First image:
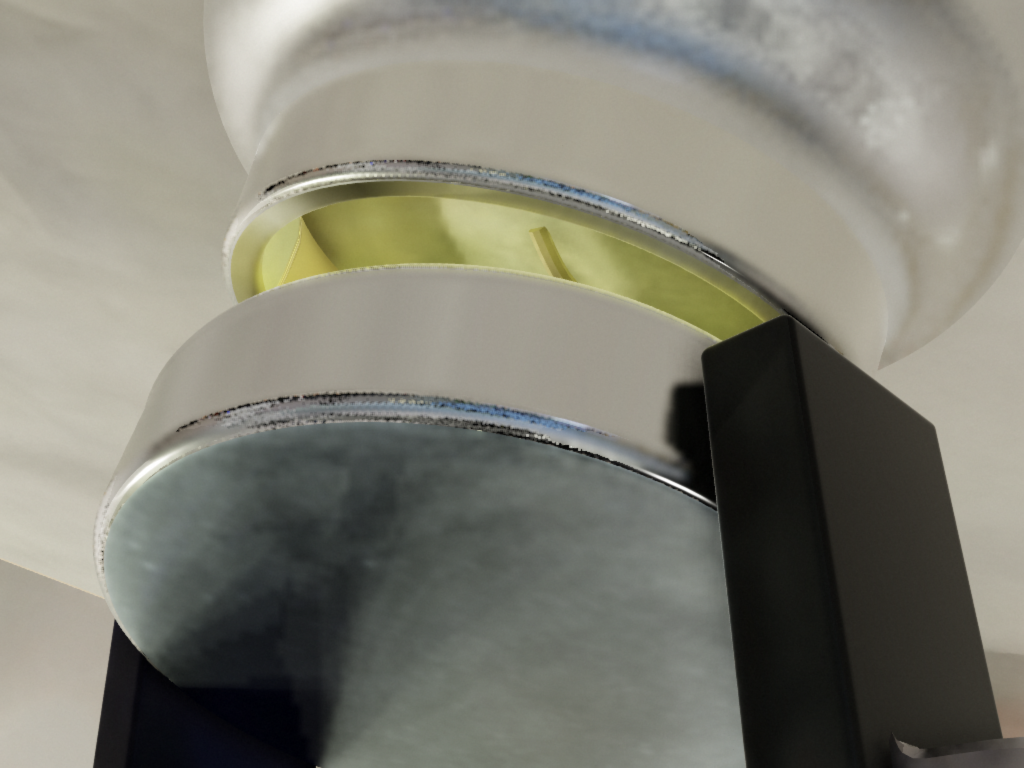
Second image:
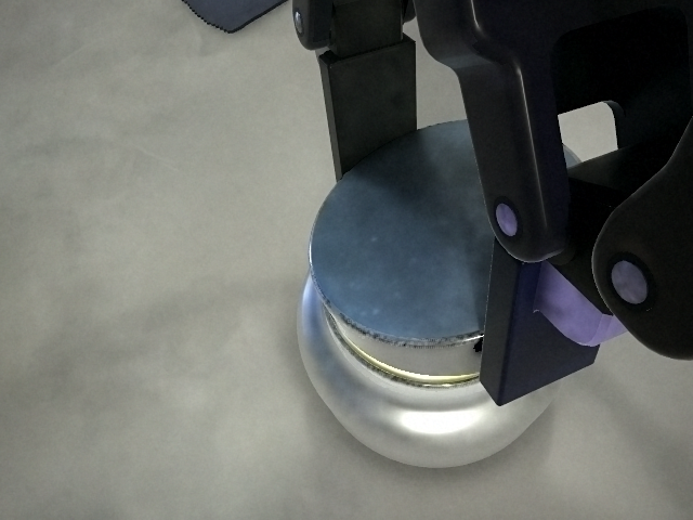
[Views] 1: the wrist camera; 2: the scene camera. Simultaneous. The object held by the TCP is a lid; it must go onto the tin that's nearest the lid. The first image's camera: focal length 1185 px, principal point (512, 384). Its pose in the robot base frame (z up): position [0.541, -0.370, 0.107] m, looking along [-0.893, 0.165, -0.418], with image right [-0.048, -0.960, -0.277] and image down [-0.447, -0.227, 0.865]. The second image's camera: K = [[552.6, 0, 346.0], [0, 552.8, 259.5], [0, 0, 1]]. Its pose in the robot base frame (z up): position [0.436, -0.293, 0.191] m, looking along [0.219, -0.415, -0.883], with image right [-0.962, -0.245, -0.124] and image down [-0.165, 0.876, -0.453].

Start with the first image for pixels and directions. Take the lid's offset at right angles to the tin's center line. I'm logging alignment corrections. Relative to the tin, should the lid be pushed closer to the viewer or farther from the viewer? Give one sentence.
It should be pushed closer to the viewer.
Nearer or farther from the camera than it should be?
farther
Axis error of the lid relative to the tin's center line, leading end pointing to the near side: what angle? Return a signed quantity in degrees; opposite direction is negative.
-16.2
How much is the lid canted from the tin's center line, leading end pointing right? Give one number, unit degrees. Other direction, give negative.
-4.7
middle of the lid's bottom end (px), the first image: (495, 526)
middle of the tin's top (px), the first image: (528, 377)
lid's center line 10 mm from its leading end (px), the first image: (475, 624)
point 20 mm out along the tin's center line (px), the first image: (463, 585)
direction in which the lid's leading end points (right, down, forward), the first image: [0.16, -0.74, 0.65]
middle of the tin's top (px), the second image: (432, 274)
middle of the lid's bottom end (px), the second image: (452, 252)
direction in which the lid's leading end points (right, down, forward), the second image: [0.34, 0.59, 0.74]
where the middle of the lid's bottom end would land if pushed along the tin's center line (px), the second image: (450, 275)
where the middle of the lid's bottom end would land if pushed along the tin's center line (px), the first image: (534, 401)
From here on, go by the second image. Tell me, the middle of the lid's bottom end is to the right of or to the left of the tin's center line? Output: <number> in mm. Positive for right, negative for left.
4.6
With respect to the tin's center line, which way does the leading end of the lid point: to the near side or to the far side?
near side
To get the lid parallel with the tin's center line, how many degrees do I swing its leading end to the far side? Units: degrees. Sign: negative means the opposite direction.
9.2
